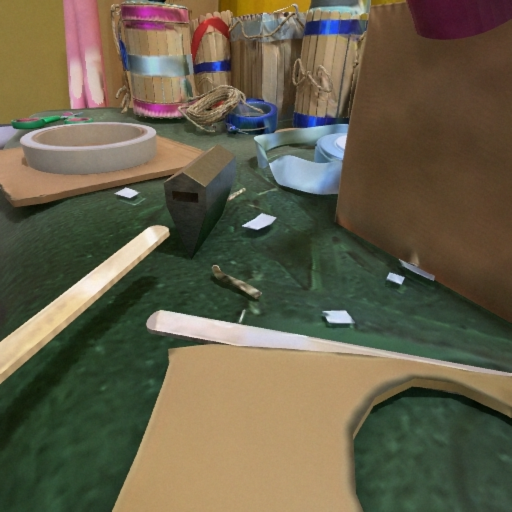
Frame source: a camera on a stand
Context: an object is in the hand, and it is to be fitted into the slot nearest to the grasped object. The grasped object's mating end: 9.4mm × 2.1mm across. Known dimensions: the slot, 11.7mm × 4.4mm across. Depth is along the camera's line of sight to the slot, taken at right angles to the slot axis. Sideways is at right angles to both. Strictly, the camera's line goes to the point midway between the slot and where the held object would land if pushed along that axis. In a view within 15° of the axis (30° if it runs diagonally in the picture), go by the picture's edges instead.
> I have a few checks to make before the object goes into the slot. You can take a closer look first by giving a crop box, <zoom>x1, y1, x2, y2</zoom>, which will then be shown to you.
<zoom>90, 150, 240, 300</zoom>
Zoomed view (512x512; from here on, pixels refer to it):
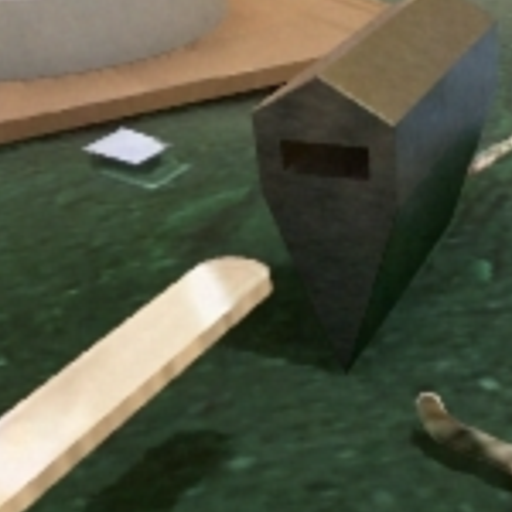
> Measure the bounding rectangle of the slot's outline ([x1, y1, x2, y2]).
[279, 138, 370, 181]
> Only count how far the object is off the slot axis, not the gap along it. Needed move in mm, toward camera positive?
5 mm
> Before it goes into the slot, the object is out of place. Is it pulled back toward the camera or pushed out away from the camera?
Pushed out
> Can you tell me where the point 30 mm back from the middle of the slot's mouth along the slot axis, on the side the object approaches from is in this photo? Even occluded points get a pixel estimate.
(215,266)
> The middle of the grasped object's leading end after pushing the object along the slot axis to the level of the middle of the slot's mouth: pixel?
(316,197)
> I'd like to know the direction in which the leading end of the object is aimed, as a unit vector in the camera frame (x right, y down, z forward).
[0.35, -0.52, 0.77]
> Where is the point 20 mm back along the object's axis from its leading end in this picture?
(134,359)
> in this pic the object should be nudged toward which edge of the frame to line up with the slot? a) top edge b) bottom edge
a
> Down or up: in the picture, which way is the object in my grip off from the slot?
down
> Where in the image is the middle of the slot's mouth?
(325,160)
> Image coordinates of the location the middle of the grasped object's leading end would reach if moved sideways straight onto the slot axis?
(256,226)
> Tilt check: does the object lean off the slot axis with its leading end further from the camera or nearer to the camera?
nearer
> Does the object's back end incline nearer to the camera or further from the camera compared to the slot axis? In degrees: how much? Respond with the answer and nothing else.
8 deg further
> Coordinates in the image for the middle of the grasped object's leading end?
(248,266)
